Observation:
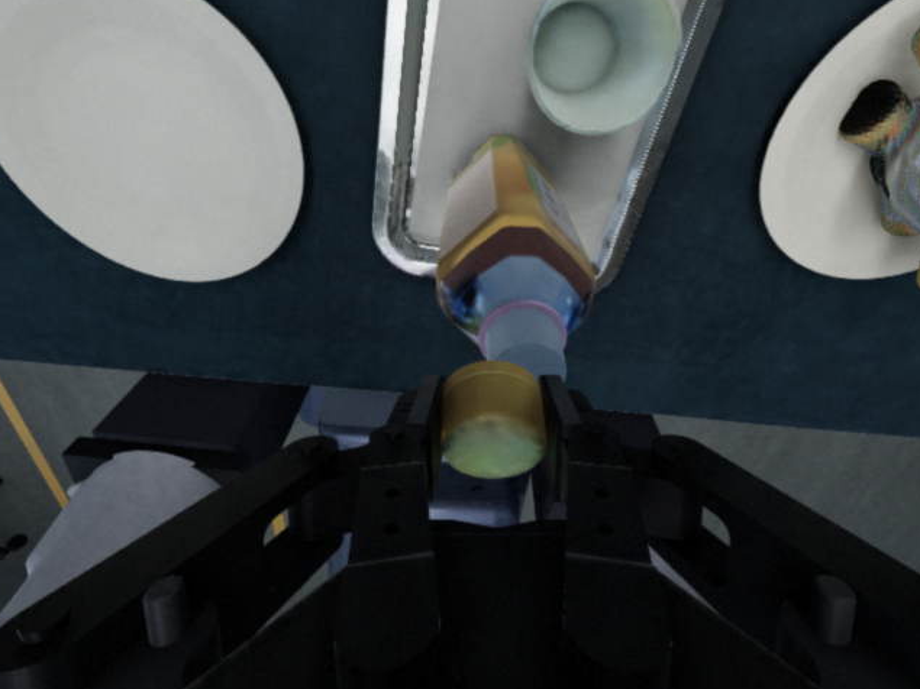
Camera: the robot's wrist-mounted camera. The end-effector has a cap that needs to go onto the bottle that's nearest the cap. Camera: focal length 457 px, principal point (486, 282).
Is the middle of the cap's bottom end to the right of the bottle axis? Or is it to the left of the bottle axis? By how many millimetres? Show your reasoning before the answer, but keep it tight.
Leading end at (491, 394), bottle at (527, 374)
Gap along the axis ≈ 8.9 mm
Pushed straight on, it lands at (491, 376)
Its miss has a component of 36.3 px to the left
Scale that way ≈ 2.89 px/mm
Offset = 36.3 / 2.89 = 12.6 mm
Answer: Left, 12.6 mm
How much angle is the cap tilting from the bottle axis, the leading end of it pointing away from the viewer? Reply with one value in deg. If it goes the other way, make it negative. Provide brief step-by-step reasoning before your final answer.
Leading end at (491, 394)
20 mm back along its center line: (493, 447)
If it were straight, that would be at (493, 443)
The difference has a component of 4.2 px away from the viewer
At about 2.34 px/mm, that's 4.2 / 2.34 = 1.8 mm
Its back end leans asin(1.8 / 20) = 5° that way, so its leading end points toward the viewer
Answer: -5
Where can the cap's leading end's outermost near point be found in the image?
(487, 359)
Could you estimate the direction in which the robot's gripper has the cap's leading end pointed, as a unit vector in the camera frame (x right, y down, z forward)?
[-0.01, -0.58, 0.82]
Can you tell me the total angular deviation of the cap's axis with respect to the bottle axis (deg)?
5°
